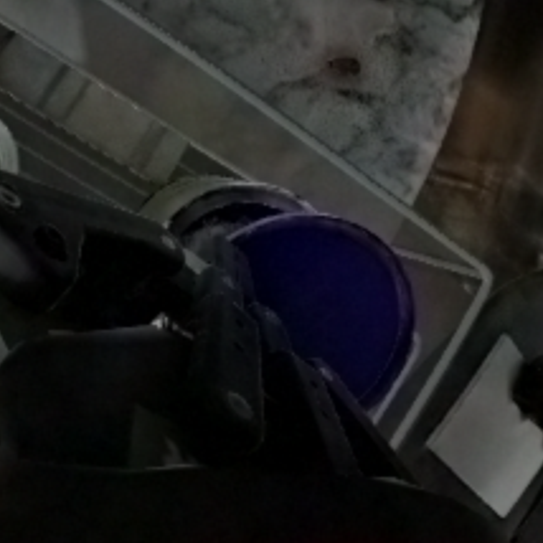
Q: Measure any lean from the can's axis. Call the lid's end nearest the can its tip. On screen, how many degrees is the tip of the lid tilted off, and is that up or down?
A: 6°, up
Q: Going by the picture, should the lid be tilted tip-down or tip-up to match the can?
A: tip-down
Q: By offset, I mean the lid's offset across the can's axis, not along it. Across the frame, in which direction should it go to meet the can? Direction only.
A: left
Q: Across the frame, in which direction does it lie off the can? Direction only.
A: right
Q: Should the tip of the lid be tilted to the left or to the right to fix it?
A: The tip should be tilted to the left.
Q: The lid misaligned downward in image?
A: Yes
